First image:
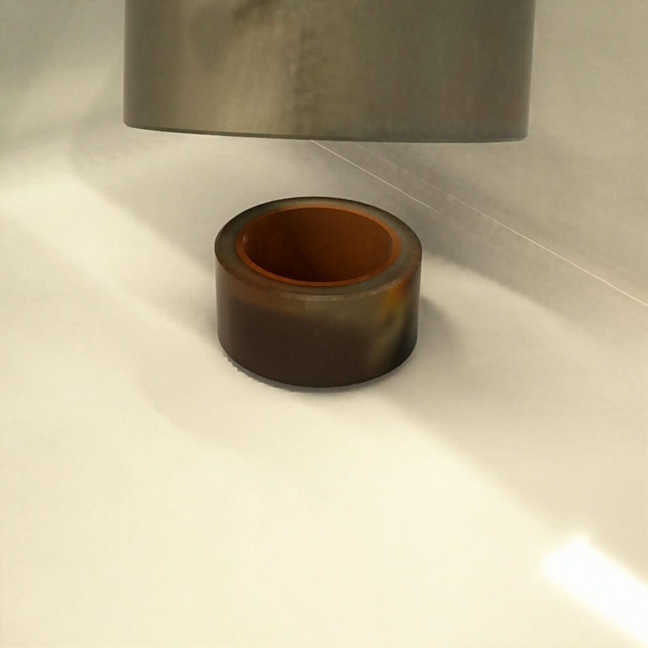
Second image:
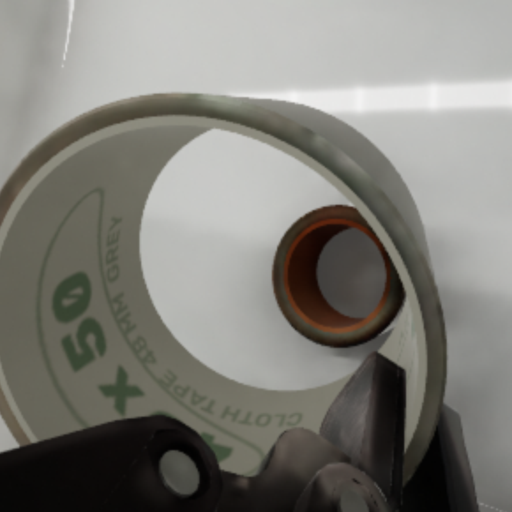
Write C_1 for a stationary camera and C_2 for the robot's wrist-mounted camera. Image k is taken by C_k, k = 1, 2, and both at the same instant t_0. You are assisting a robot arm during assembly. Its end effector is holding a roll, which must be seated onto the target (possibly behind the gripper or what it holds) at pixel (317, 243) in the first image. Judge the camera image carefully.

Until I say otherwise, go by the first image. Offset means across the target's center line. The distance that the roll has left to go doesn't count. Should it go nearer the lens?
No
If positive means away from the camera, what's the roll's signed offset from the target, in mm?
-7.3 mm
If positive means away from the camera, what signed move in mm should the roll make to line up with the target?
+7.3 mm
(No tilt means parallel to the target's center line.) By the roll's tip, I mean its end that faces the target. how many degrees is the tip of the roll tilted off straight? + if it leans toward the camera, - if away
+23°
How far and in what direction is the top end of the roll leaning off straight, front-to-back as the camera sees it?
23° away from the camera
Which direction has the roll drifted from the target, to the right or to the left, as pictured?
It has drifted to the right.
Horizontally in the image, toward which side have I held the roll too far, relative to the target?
The right.
